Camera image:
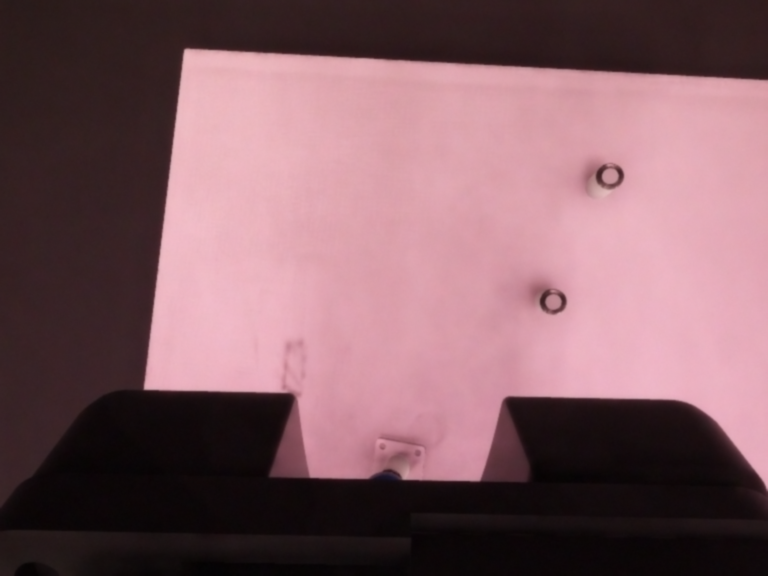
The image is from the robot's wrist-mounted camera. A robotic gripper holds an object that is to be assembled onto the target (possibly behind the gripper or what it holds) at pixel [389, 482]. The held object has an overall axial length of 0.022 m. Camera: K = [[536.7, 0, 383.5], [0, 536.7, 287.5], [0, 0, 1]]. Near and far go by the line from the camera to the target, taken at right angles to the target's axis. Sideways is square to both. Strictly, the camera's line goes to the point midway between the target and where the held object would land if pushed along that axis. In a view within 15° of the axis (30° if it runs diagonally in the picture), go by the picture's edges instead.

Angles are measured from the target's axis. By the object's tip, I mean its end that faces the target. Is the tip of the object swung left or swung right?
It's swung left.

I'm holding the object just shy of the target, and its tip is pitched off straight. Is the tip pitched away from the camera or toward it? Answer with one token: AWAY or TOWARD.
AWAY

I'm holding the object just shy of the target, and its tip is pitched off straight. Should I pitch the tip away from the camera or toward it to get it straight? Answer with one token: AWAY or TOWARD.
TOWARD

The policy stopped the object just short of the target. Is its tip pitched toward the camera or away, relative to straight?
Its tip is pitched away from the camera.
